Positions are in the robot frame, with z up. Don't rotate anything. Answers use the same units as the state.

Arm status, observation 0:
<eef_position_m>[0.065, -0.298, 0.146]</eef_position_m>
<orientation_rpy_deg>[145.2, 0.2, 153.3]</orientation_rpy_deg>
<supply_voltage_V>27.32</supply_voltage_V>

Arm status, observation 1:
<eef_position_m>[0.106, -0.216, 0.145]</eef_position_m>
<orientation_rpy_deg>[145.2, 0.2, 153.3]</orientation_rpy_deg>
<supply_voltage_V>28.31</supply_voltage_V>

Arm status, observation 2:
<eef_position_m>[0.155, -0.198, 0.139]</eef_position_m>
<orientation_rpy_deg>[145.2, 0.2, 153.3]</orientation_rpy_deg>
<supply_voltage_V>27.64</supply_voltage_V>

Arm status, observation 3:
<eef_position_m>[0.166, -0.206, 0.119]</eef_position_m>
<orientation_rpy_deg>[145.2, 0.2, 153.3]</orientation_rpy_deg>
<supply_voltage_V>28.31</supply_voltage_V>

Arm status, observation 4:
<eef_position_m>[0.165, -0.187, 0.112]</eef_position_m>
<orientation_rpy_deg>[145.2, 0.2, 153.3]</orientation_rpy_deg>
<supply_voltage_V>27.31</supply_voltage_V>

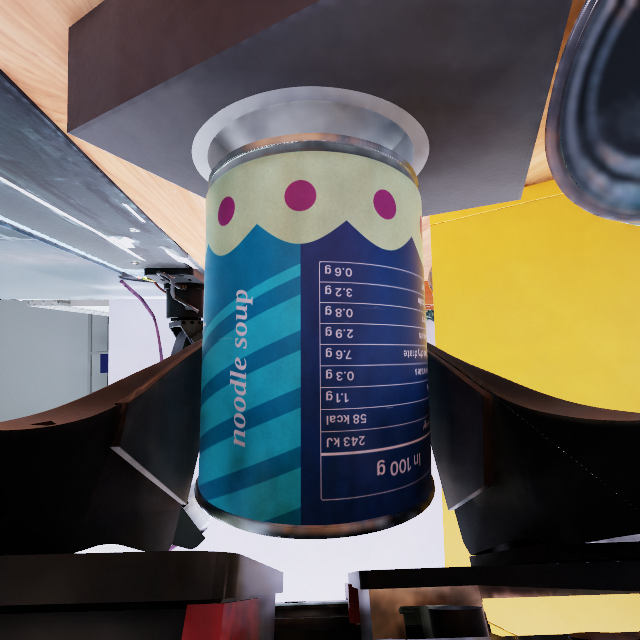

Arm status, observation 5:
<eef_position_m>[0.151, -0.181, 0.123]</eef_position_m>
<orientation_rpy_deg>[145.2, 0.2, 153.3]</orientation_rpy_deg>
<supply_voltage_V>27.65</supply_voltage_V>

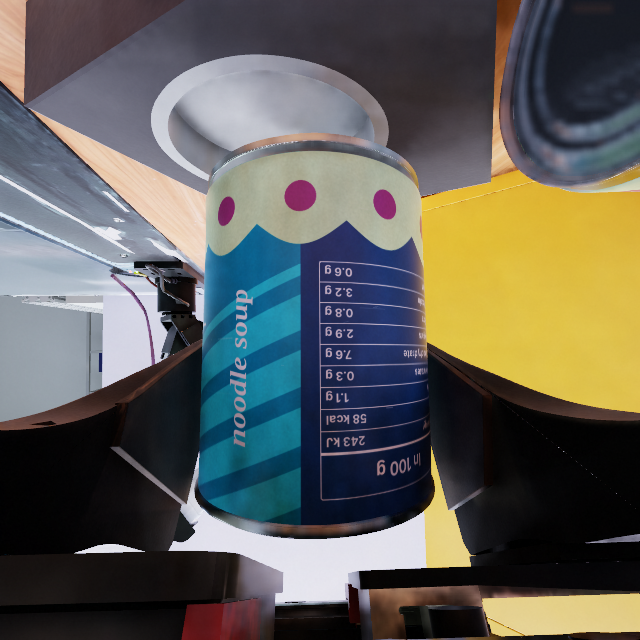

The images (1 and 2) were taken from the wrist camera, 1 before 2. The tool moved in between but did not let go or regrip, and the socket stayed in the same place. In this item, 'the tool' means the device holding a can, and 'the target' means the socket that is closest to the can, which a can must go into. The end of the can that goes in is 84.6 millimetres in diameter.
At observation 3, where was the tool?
[0.166, -0.206, 0.119]
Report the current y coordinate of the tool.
-0.181 m
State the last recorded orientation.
[145.2, 0.2, 153.3]
